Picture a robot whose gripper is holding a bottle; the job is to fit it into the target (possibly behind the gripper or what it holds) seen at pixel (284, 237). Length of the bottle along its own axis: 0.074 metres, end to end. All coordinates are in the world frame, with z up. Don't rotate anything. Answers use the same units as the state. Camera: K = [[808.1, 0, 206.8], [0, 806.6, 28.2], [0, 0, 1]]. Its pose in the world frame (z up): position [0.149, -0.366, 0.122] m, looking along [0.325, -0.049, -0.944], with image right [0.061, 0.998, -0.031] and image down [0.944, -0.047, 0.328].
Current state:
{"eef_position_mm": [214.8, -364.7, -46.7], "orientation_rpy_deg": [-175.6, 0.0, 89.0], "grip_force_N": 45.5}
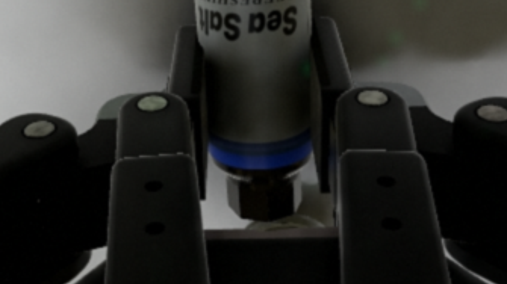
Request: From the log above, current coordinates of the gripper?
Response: [214.8, -364.7, -46.7]

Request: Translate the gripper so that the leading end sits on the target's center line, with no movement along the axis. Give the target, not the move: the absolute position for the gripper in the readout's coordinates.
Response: [214.8, -360.7, -44.8]

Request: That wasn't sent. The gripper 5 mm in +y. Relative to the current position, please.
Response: [0.0, 5.0, 0.0]
